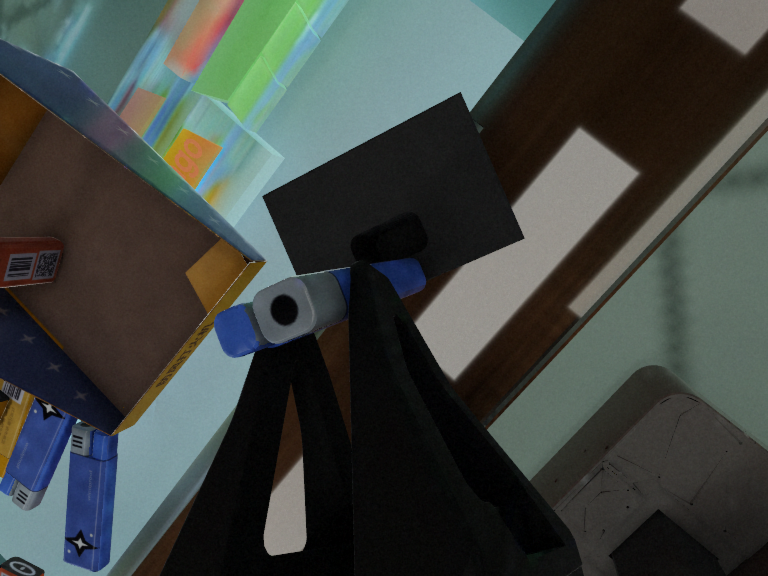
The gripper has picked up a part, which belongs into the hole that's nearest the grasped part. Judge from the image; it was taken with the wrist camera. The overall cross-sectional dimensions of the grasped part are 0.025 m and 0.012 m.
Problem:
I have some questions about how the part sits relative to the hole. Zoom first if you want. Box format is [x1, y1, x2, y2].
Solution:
[250, 170, 490, 410]
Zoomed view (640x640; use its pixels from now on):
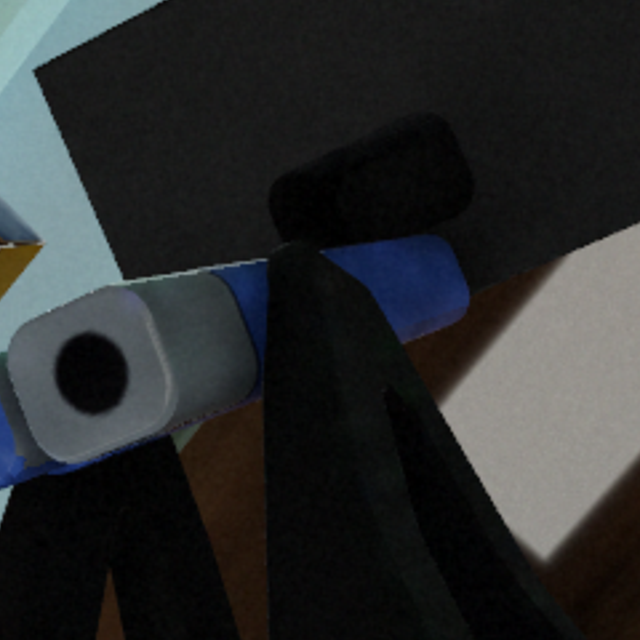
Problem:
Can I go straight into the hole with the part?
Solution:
No. Swing the part's rear end 5° to the right, pivoting on its leading end. Shift the part 3.7 mm to the left and 14.0 mm toward the top of the picture. Then push it straight in.
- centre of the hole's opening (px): [369, 194]
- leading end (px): [376, 304]
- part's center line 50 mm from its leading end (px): [209, 351]
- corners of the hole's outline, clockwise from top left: [257, 186], [439, 100], [484, 203], [301, 285]
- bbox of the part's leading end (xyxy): [277, 225, 479, 380]
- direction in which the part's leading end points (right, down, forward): [0.33, -0.10, 0.94]
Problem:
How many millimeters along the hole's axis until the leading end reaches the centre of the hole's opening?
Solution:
Hard to tell when looking along the axis: probably 0 to 15 mm. A look from the side would help.
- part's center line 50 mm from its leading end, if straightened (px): [254, 354]
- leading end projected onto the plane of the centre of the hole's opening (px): [395, 296]
